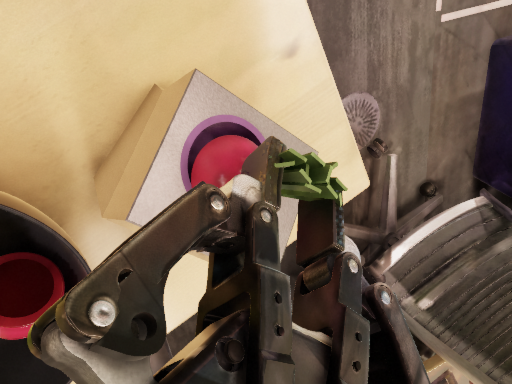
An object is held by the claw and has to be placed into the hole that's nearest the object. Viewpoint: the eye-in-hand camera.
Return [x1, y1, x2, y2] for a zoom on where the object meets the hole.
[120, 70, 400, 350]
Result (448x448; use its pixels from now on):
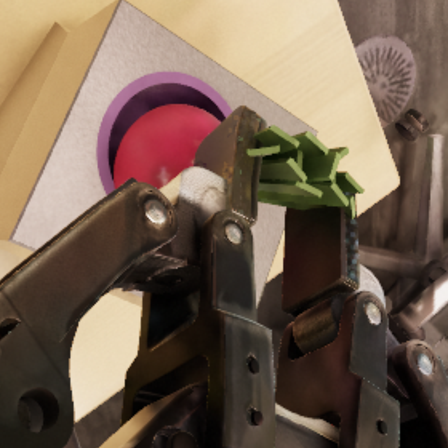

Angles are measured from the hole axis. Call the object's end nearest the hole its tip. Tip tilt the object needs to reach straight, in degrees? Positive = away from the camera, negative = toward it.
-2°

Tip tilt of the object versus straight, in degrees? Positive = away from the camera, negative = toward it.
+2°

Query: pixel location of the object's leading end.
(180, 176)

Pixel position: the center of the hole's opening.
(176, 156)

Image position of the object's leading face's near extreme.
(113, 186)

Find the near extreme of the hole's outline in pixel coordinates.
(108, 164)

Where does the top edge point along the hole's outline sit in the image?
(166, 82)

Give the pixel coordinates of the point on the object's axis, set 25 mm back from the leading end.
(218, 173)

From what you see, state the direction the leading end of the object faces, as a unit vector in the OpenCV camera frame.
[-0.51, 0.01, 0.86]

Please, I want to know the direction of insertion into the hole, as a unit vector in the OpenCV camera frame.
[-0.54, 0.03, 0.84]

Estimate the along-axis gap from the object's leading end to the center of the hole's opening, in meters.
0.0009

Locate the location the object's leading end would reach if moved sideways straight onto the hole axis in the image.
(177, 155)

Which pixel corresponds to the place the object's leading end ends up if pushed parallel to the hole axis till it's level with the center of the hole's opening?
(179, 176)
